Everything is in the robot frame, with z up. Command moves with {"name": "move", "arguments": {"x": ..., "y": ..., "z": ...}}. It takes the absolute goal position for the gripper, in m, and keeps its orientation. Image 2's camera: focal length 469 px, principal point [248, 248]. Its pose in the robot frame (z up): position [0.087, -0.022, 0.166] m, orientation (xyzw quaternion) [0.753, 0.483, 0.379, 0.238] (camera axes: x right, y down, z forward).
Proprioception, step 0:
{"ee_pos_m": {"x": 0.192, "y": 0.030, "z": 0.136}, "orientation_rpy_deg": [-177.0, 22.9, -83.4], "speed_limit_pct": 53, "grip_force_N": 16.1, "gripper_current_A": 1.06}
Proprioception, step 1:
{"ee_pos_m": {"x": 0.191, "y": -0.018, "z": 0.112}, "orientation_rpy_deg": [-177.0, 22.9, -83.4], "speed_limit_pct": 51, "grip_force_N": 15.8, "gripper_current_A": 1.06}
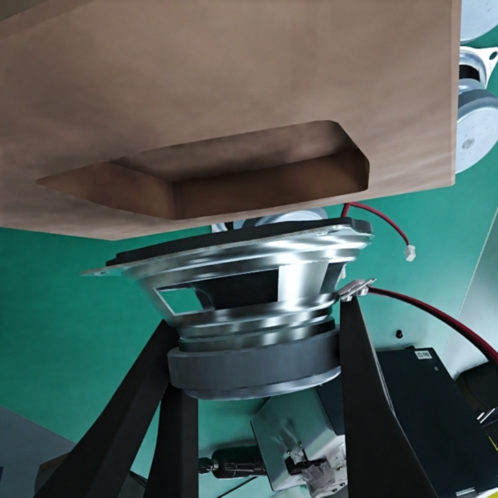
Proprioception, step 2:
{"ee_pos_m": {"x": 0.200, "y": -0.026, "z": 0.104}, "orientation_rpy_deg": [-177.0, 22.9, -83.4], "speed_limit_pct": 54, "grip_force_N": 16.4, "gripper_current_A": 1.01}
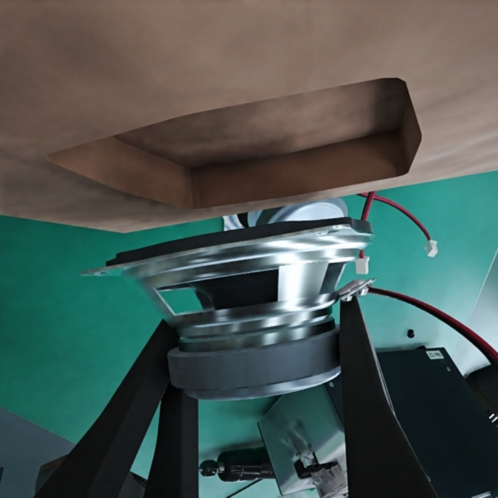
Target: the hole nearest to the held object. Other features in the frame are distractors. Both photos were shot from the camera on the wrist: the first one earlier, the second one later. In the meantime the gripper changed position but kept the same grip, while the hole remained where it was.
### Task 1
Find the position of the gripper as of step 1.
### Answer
{"x": 0.191, "y": -0.018, "z": 0.112}
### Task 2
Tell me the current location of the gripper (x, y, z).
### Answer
{"x": 0.200, "y": -0.026, "z": 0.104}
